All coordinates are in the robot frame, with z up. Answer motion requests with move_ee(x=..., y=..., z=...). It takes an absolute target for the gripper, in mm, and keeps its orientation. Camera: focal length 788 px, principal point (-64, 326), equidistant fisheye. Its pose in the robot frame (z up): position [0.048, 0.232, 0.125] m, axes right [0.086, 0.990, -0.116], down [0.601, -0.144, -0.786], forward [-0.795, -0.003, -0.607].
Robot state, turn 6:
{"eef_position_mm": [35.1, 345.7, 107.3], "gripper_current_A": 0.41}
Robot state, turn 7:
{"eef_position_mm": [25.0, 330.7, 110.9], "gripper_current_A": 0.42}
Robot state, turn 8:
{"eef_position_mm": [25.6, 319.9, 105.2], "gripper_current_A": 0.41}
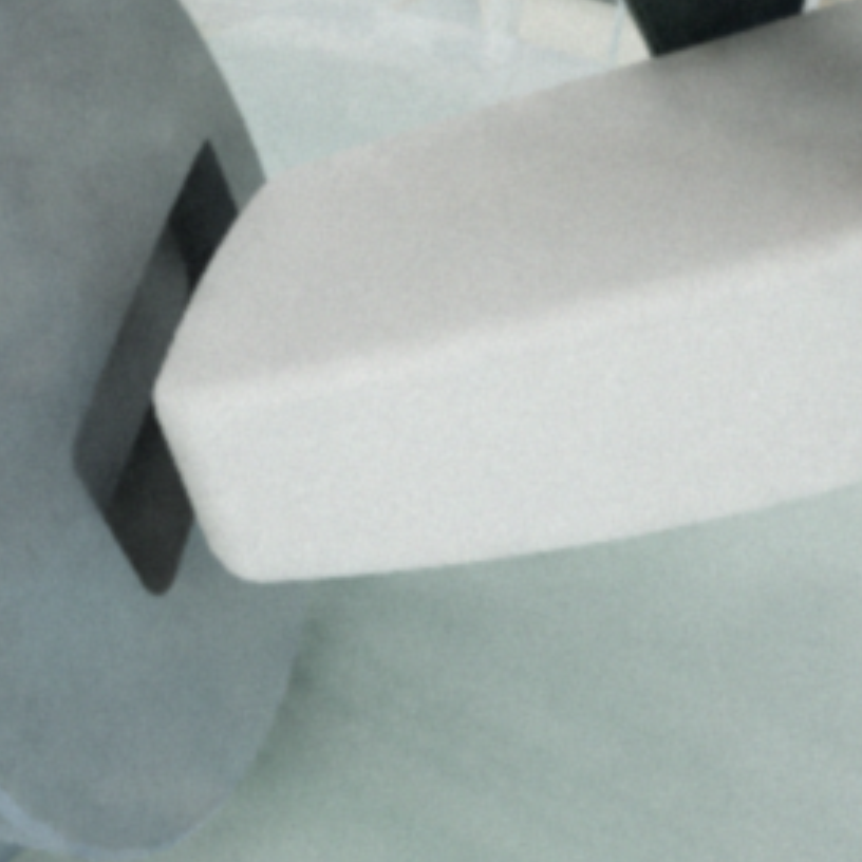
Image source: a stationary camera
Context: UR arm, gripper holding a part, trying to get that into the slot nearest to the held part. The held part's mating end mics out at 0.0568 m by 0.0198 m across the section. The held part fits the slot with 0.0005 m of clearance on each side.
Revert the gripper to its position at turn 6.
move_ee(x=35.1, y=345.7, z=107.3)
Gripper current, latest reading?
0.41 A
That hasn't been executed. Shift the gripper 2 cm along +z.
move_ee(x=25.6, y=319.9, z=125.2)
